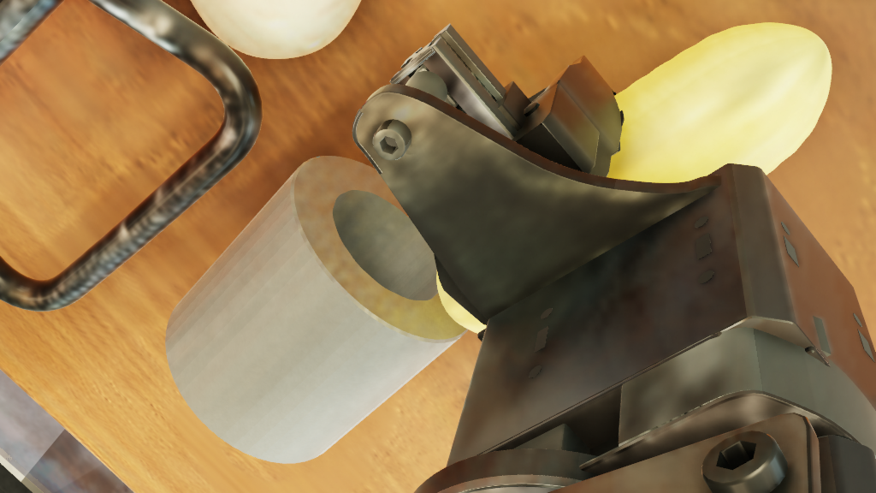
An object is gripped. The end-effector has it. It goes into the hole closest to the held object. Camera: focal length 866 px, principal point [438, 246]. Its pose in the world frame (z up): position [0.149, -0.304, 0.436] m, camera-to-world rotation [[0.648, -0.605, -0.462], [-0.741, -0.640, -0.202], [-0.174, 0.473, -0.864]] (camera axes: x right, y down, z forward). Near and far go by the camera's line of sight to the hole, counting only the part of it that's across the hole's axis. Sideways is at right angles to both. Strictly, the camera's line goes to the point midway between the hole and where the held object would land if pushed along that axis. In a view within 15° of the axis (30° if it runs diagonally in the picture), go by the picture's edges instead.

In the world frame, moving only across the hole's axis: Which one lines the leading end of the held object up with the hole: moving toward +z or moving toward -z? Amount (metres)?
-z, 0.0072 m
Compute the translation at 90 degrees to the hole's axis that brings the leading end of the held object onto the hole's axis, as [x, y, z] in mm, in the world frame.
[0.0, 19.2, -7.2]
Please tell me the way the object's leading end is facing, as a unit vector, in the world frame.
[-1.00, 0.08, -0.03]
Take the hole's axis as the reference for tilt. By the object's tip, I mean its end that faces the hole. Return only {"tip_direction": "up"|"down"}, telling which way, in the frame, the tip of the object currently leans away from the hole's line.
{"tip_direction": "up"}
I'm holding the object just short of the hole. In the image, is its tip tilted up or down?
Up
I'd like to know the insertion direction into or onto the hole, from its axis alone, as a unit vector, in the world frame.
[-1.00, 0.00, 0.00]
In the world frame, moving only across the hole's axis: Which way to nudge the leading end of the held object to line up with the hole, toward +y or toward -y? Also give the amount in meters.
+y, 0.0192 m
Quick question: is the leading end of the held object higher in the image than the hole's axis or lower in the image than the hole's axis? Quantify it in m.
lower, 0.0204 m
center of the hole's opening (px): [389, 243]
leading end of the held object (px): [451, 308]
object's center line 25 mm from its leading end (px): [534, 248]
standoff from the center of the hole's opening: 0.0018 m
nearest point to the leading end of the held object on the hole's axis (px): [394, 238]
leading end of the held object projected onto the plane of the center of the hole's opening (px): [446, 312]
